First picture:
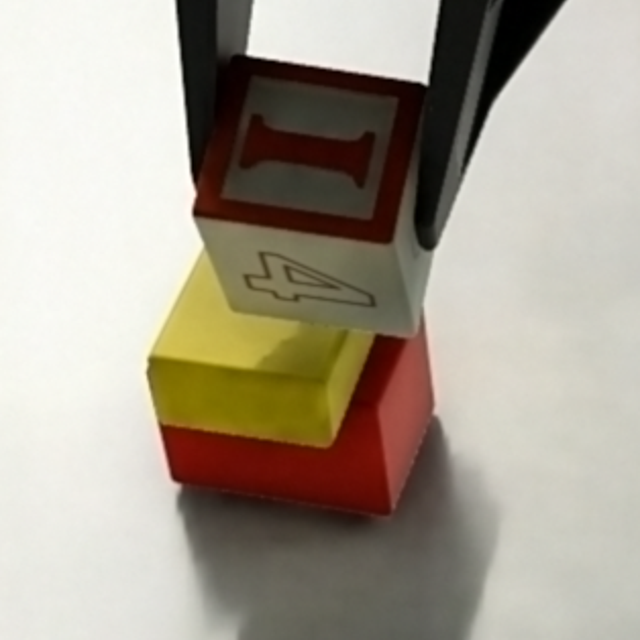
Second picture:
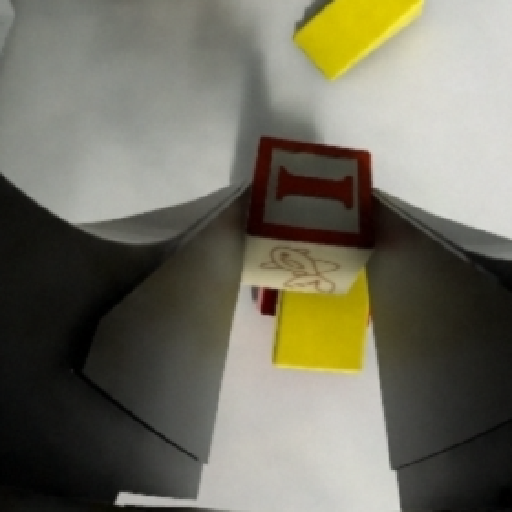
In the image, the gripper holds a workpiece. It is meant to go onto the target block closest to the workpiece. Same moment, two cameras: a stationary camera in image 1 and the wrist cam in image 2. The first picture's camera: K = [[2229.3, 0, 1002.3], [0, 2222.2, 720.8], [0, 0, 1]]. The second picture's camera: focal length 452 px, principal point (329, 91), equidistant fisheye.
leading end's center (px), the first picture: (341, 249)
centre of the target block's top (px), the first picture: (285, 258)
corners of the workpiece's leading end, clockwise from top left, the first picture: (266, 159), (450, 186), (417, 342), (228, 314)
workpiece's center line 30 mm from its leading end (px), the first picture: (311, 145)
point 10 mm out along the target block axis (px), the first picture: (280, 209)
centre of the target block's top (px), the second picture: (328, 281)
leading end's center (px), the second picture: (297, 245)
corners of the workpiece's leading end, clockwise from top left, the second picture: (252, 197), (346, 209), (347, 296), (240, 285)
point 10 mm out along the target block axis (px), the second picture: (334, 282)
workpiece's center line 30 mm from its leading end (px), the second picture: (313, 191)
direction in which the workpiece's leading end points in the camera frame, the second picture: [-0.19, 0.71, 0.68]
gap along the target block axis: 11 mm
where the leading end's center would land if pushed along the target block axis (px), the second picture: (293, 247)
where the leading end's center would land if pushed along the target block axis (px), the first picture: (345, 303)
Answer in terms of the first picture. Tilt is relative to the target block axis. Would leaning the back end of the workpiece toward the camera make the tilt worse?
Yes
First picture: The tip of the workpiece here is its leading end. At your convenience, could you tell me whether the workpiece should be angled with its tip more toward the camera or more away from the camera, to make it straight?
Toward
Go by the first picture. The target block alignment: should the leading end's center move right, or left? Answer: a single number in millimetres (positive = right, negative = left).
-9
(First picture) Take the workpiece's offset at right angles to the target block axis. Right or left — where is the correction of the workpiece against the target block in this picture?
Left
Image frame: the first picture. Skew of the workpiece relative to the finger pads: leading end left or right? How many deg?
right, 5°
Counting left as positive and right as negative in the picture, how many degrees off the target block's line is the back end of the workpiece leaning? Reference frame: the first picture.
6°
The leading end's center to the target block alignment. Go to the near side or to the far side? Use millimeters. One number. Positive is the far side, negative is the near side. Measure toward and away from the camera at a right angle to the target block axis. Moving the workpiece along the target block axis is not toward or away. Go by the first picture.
13
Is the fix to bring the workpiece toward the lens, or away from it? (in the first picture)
Away from the lens, 13 mm.
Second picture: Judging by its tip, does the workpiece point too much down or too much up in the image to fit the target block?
down
